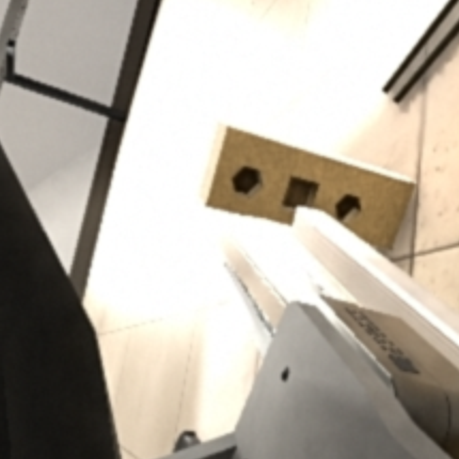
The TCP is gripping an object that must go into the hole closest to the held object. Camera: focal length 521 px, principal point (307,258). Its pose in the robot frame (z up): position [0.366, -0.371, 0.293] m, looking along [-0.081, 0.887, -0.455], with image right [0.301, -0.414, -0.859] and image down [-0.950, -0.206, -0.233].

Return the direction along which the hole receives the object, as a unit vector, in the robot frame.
[0.15, 0.99, 0.00]
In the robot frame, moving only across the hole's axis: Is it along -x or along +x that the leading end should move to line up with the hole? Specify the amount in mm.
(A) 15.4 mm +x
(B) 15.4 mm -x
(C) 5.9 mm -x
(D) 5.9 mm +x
A
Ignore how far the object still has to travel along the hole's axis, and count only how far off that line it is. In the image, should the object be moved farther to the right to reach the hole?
Yes
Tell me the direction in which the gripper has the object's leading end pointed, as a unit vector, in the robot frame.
[0.14, 0.99, -0.08]
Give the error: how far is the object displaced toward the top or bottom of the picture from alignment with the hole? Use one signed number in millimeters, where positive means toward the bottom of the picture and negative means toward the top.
+13.9 mm
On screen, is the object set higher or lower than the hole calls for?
lower
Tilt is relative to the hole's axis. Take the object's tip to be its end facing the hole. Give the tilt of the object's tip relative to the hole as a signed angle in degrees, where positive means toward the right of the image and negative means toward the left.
+4°
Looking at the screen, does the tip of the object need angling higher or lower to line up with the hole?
Higher
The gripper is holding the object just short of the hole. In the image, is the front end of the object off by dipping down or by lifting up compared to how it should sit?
down
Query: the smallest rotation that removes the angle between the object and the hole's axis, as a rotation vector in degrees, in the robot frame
[4, -1, -1]
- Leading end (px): (306,223)
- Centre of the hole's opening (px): (300,195)
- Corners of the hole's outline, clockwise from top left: (290,175), (320,183), (309,215), (280,208)
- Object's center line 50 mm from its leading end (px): (327,241)
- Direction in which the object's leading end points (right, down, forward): [-0.30, -0.32, 0.90]
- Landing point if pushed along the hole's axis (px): (292,212)
